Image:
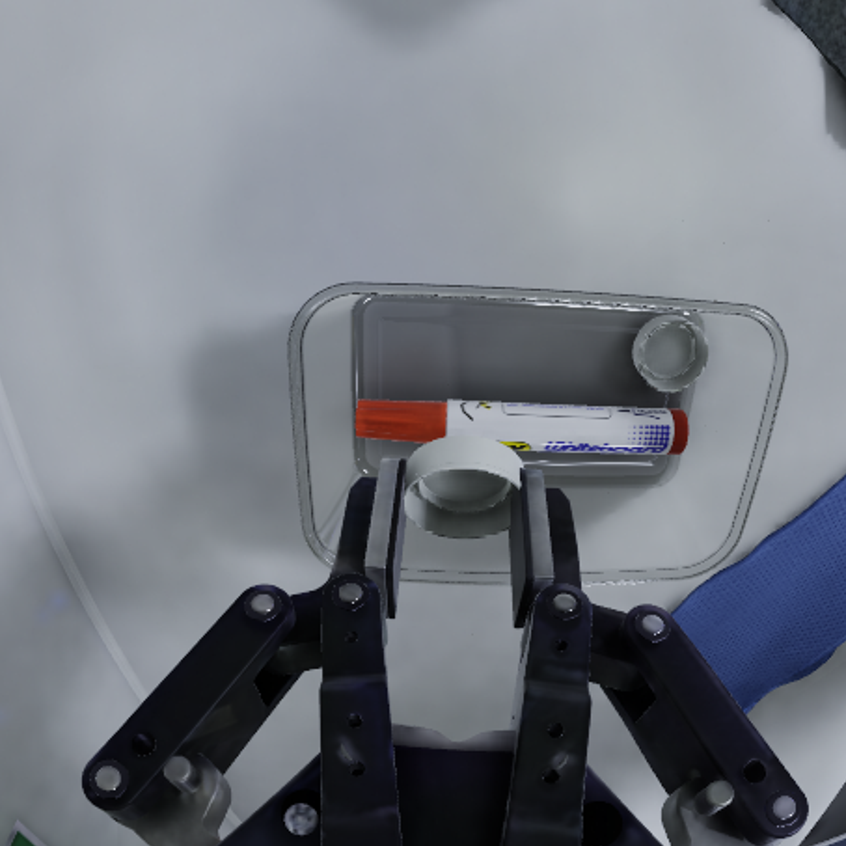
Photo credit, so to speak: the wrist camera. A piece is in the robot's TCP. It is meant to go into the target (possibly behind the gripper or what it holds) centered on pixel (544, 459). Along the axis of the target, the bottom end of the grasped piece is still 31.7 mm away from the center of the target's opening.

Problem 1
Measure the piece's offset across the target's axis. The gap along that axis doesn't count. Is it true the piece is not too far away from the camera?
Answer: Yes

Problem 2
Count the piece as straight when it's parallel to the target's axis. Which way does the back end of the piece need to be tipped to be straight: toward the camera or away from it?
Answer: The back end needs to be tipped toward the camera.

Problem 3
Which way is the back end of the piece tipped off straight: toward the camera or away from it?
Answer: The back end is tipped away from the camera.
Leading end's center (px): (464, 473)
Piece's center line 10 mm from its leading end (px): (464, 503)
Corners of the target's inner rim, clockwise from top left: (292, 291), (792, 316), (723, 573), (313, 571)
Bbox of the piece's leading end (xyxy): [405, 434, 523, 507]
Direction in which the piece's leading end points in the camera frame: [0.02, -0.65, 0.76]
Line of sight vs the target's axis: 30.7°
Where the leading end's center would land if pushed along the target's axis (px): (463, 422)
